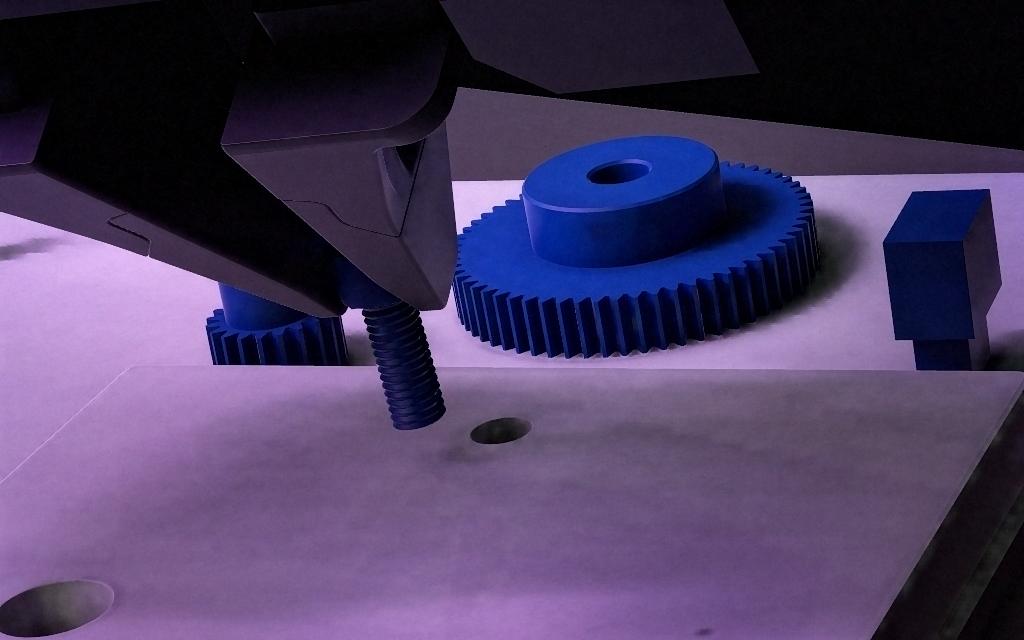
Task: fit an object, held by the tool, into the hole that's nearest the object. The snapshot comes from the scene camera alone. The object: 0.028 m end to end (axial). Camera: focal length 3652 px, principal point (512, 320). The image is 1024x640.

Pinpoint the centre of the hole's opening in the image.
(501, 430)

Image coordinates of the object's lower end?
(419, 418)

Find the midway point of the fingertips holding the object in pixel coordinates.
(383, 294)

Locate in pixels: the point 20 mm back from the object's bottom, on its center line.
(385, 292)

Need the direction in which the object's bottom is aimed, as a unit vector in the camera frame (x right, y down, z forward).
[0.23, 0.91, 0.34]

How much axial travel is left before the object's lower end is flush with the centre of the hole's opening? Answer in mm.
5.7 mm

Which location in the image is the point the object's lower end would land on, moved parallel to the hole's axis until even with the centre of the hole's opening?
(426, 453)

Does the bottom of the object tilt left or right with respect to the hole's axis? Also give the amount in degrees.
Right, 3.9°

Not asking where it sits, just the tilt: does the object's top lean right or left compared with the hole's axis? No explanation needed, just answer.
Left

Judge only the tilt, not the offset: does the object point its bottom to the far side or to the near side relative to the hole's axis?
Near side

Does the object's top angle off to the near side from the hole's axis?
No

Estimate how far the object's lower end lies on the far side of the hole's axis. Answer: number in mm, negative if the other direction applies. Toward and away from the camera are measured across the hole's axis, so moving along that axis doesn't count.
-3.4

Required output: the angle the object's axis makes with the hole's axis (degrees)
4.3°
